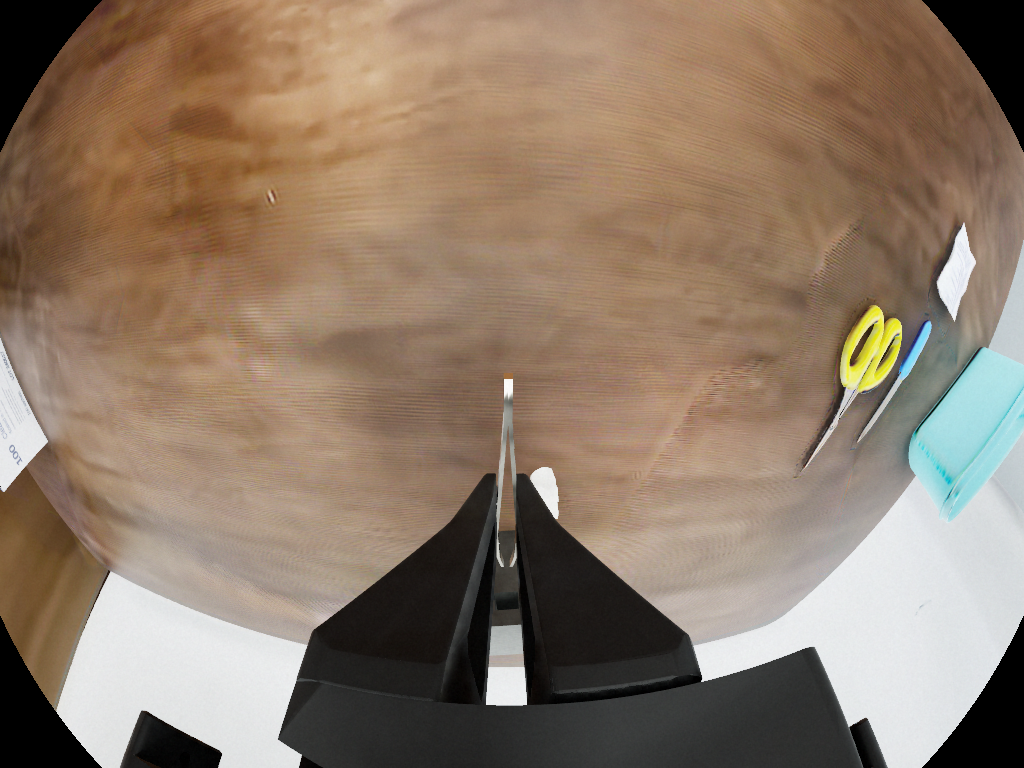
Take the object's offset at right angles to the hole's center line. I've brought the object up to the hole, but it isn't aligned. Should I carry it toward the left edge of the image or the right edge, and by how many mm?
The left edge, 2.0 mm

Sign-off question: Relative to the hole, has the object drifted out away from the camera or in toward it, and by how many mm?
In toward the camera, 1.8 mm

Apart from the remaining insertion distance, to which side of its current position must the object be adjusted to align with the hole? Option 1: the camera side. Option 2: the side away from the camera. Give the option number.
2

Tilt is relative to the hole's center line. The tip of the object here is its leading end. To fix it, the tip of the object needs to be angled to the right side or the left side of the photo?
It needs to be angled to the right side.

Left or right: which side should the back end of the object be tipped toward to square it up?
Left

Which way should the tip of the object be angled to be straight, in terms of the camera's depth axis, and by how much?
Toward the camera, 2°

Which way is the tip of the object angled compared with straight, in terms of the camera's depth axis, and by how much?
Away from the camera, 2°
